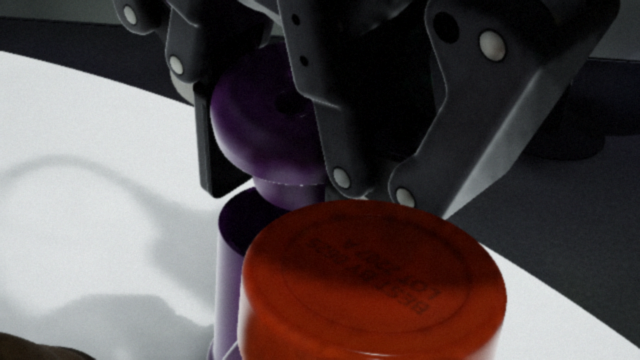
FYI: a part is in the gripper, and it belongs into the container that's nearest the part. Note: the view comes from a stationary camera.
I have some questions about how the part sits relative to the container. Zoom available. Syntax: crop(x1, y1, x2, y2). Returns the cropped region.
crop(140, 30, 430, 320)
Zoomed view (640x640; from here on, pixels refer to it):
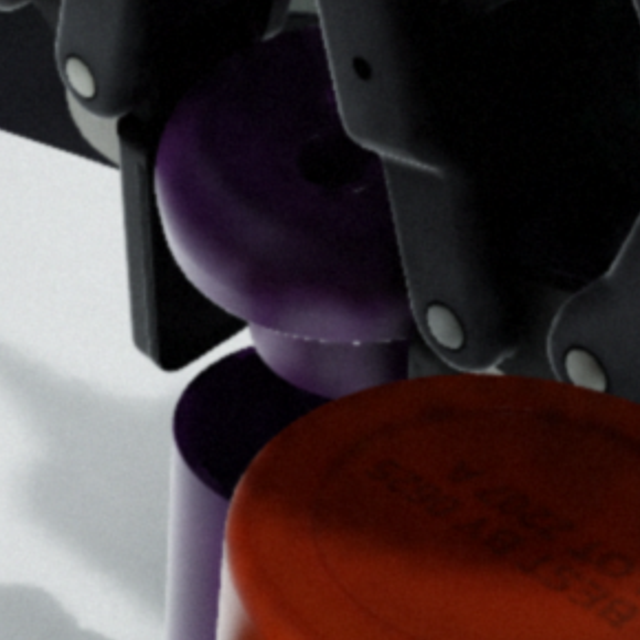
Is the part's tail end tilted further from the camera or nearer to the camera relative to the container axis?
Nearer
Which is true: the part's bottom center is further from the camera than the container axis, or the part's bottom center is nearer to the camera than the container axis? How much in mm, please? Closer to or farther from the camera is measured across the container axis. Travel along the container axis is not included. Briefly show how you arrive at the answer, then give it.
Bottom at [369, 312], container at [346, 426]
Gap along the axis ≈ 16.1 mm
Pushed straight in, it lands at [359, 422]
Its miss has a component of 5.1 px further from the camera
Scale that way ≈ 4.64 px/mm
Offset = 5.1 / 4.64 = 1.1 mm
Final answer: Further, 1.1 mm
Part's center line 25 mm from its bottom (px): [360, 152]
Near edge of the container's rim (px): [337, 525]
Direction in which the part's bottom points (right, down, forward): [0.03, 0.70, 0.71]
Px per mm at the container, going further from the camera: 4.7
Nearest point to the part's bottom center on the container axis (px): [356, 316]
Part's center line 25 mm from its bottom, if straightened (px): [387, 125]
